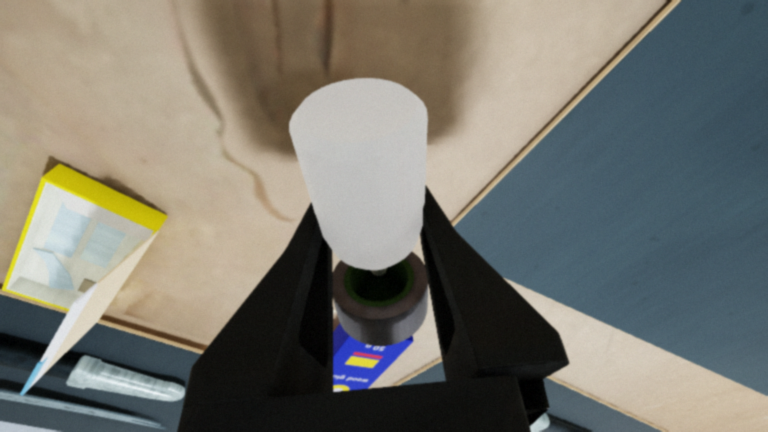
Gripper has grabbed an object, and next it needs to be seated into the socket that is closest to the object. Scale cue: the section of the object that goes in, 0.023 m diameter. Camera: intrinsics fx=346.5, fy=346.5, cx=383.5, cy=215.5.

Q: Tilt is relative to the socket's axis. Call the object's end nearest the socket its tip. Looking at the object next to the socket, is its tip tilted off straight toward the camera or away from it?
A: Its tip is tilted off away from the camera.
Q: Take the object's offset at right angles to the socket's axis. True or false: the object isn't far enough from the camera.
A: False
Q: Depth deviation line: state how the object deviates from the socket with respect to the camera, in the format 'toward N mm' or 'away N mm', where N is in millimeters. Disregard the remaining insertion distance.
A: away 4 mm
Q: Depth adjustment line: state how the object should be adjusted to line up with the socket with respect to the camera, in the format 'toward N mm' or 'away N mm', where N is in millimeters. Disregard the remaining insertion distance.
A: toward 4 mm
